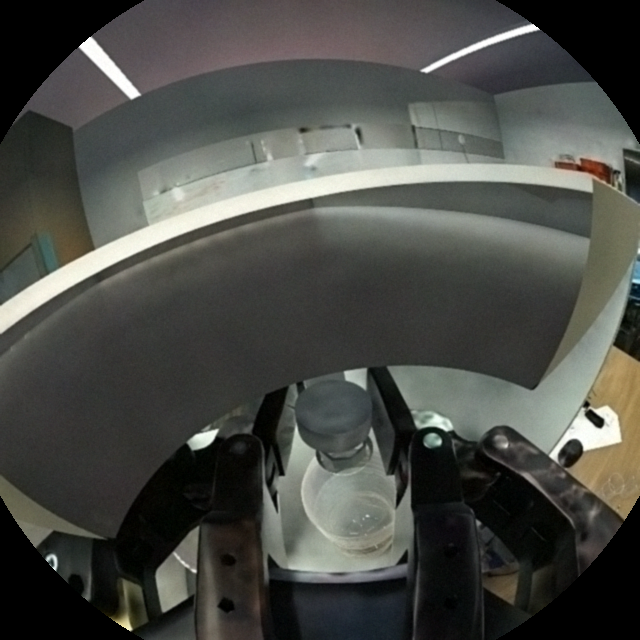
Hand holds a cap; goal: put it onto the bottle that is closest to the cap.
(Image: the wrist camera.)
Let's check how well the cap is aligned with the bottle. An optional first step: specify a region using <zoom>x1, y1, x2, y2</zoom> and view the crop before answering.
<zoom>280, 360, 430, 510</zoom>
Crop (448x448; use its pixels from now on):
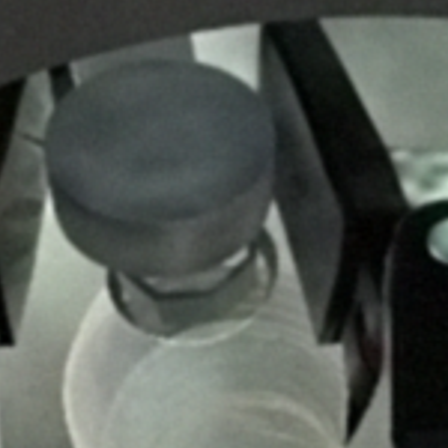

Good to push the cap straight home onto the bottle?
Not yet. Swing the cap's tail end 6° to the left, pivoting on its lower end. Shift the cap 5.1 mm away from the viewer. Then slide it straight on.

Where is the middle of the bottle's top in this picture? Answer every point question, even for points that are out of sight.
(185, 240)

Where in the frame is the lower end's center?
(162, 190)

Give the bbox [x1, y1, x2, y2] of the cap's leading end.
[53, 115, 272, 279]

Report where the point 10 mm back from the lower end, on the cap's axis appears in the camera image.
(158, 136)

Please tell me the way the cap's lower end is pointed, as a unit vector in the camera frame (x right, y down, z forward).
[0.08, 0.90, 0.44]

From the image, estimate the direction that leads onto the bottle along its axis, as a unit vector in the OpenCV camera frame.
[0.19, 0.87, 0.46]

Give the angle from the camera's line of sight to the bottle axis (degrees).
35°

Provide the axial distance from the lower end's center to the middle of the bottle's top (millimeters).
19.6 mm

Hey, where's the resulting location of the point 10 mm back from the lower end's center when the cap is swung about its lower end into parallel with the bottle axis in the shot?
(149, 139)

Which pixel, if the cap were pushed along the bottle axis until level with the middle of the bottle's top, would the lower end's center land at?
(182, 269)

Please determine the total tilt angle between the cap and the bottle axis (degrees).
7°
